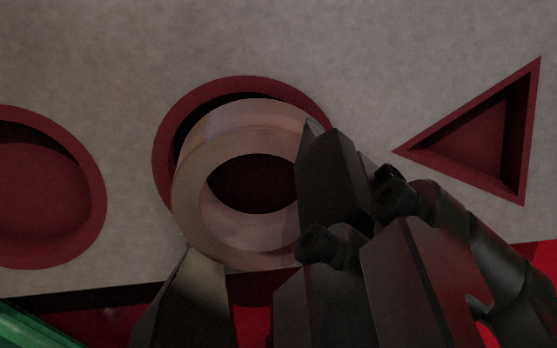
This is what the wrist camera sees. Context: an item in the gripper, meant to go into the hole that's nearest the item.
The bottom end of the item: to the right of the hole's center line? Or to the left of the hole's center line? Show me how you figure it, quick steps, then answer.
Leading end at (257, 170), hole at (246, 167)
Gap along the axis ≈ 5.8 mm
Pushed straight in, it lands at (257, 161)
Its miss has a component of 10.8 px right
Scale that way ≈ 3.6 px/mm
Offset = 10.8 / 3.6 = 3.0 mm
So: right
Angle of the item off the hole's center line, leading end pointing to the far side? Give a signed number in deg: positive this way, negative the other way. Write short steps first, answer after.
Leading end at (257, 170)
10 mm back along its center line: (258, 190)
If it were straight, that would be at (257, 187)
The difference has a component of 2.7 px to the far side
At about 3.53 px/mm, that's 2.7 / 3.53 = 0.8 mm
Its rear end leans asin(0.8 / 10) = 5° that way, so its leading end points to the near side
So: -5
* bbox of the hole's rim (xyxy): [167, 92, 324, 233]
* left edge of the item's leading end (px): (178, 169)
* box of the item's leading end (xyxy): [178, 97, 335, 233]
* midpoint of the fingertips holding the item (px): (260, 179)
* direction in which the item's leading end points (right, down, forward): [-0.04, -0.51, 0.86]
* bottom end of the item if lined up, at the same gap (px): (246, 176)
